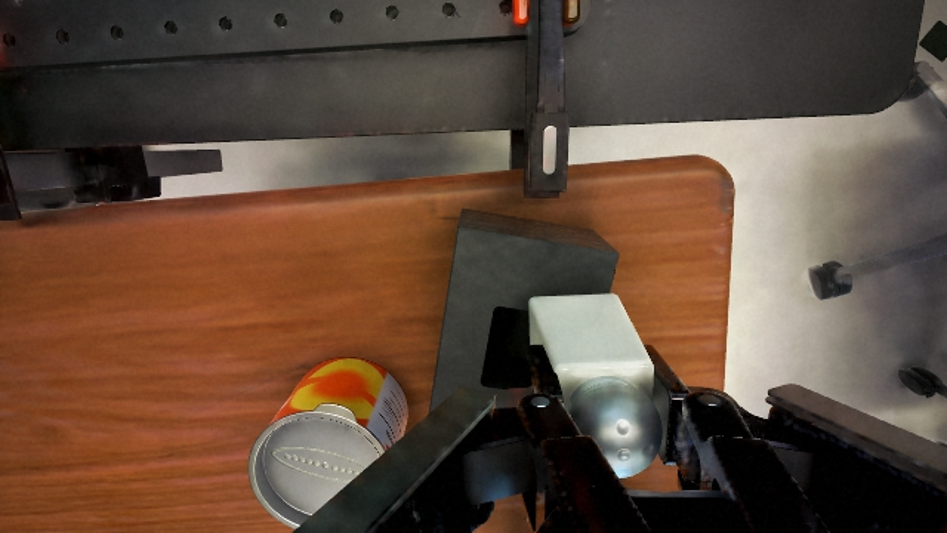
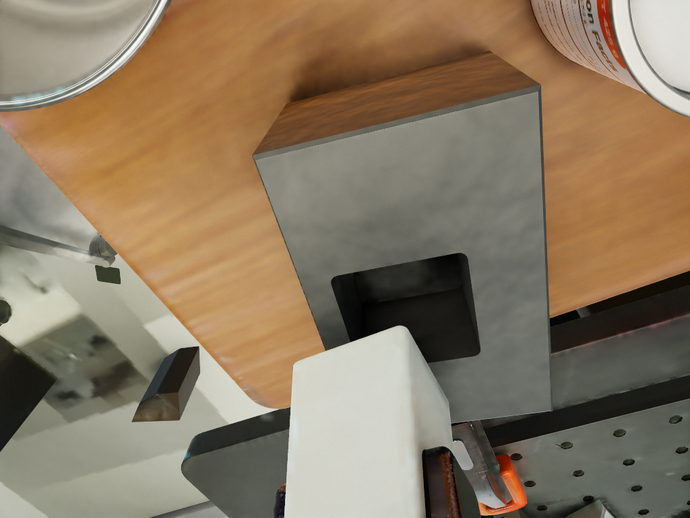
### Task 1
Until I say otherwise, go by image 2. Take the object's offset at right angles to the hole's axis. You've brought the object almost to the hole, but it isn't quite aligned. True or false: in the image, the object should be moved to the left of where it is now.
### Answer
False

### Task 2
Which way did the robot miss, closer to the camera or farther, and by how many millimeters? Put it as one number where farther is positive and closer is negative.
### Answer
+17 mm

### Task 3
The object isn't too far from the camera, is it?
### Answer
Yes, it is.

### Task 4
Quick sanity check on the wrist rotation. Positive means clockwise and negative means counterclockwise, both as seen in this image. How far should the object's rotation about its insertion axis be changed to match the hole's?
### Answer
12°

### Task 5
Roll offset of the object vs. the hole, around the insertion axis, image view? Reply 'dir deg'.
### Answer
ccw 12

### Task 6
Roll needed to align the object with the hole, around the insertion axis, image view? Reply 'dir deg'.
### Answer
cw 12

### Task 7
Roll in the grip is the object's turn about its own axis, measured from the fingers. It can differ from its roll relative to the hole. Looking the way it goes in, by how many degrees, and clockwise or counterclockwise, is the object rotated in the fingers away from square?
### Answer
It's rotated 2° counterclockwise away from square.
